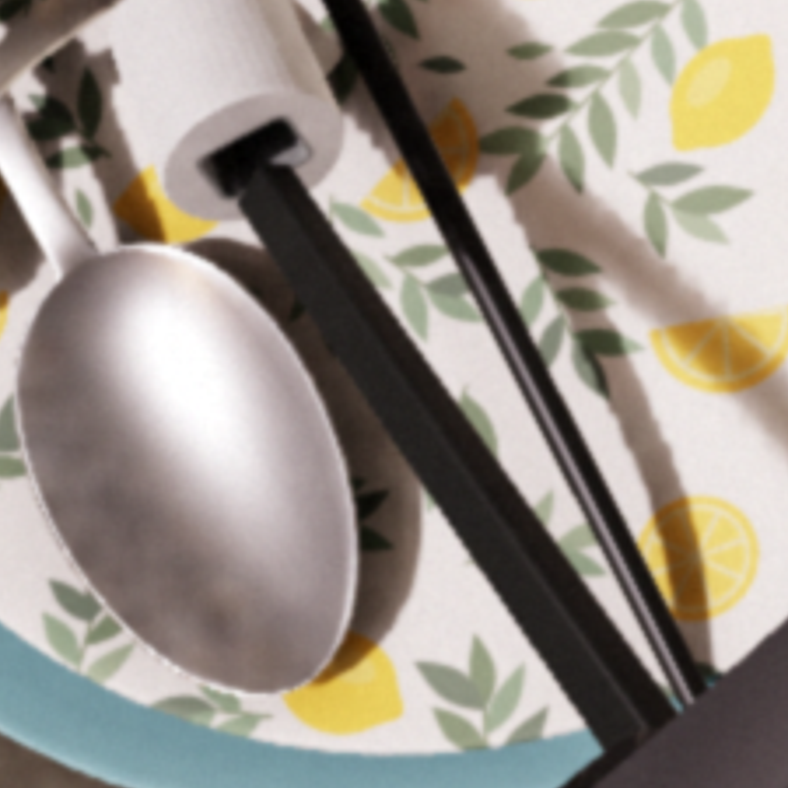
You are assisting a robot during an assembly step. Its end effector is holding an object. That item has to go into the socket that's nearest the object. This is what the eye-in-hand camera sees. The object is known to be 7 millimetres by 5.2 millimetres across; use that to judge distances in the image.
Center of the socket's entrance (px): (255, 159)
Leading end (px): (261, 182)
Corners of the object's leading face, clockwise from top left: (256, 160), (291, 160), (267, 204), (232, 204)
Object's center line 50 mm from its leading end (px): (478, 498)
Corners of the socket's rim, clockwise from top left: (197, 161), (282, 115), (311, 156), (228, 200)
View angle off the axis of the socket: 52 deg
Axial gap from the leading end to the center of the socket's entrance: 3 mm
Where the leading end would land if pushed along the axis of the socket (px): (253, 163)
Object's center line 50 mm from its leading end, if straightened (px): (412, 535)
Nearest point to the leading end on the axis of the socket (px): (263, 178)

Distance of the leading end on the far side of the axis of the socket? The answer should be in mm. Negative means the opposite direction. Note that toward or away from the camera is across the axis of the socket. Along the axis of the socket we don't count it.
1

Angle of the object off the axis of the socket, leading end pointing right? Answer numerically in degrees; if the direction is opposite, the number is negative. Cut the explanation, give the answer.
-9

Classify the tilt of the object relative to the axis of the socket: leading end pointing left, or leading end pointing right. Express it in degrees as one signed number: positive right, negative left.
-9

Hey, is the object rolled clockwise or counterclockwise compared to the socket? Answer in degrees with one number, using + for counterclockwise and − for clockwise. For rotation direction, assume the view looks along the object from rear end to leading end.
39

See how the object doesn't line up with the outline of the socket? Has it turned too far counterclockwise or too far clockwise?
counterclockwise
